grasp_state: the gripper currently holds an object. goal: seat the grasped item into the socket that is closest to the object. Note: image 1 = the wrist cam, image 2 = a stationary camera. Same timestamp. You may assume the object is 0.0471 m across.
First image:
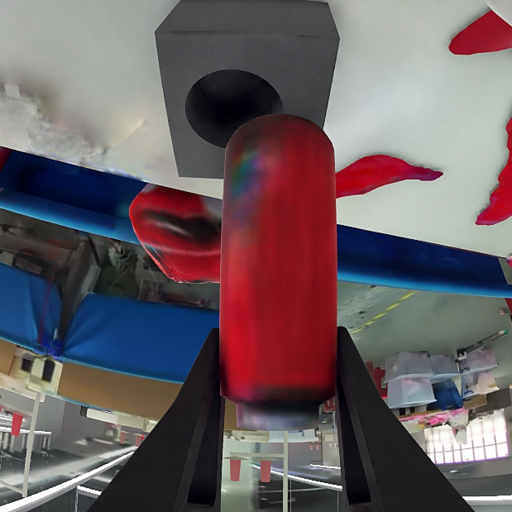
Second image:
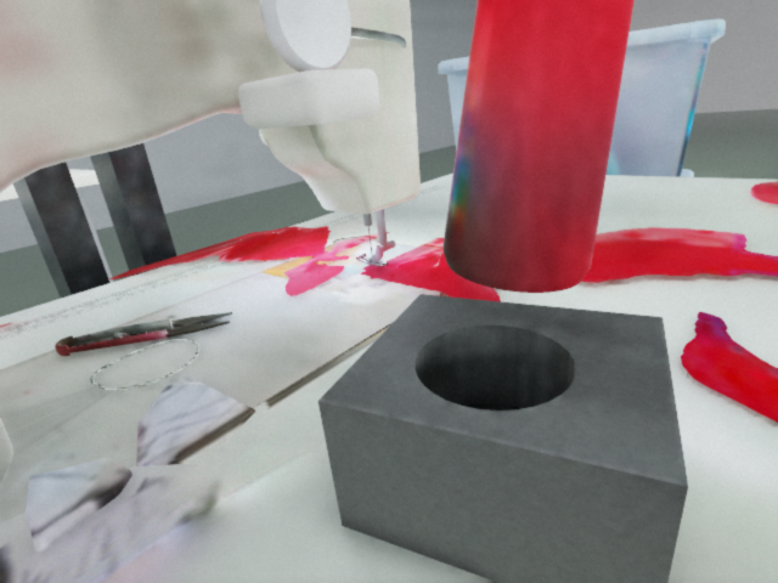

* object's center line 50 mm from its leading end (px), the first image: [278, 256]
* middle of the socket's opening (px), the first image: [233, 112]
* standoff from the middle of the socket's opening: 24.2 mm
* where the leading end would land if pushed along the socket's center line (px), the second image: [512, 328]
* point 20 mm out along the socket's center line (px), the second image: [491, 303]
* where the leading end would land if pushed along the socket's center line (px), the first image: [280, 117]
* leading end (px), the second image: [512, 264]
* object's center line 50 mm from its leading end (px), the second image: [537, 102]
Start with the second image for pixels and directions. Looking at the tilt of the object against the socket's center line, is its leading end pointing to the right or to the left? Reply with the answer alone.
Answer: left
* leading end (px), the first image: [280, 150]
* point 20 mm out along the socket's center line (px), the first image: [228, 138]
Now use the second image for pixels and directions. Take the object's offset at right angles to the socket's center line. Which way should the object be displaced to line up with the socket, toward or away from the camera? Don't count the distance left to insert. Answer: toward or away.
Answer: toward
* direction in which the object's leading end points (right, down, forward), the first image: [0.00, -0.83, 0.55]
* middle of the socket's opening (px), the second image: [492, 361]
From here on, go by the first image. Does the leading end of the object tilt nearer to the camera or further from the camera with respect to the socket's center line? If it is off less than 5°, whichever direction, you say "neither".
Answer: nearer
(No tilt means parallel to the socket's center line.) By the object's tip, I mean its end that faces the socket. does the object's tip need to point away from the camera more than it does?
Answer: yes
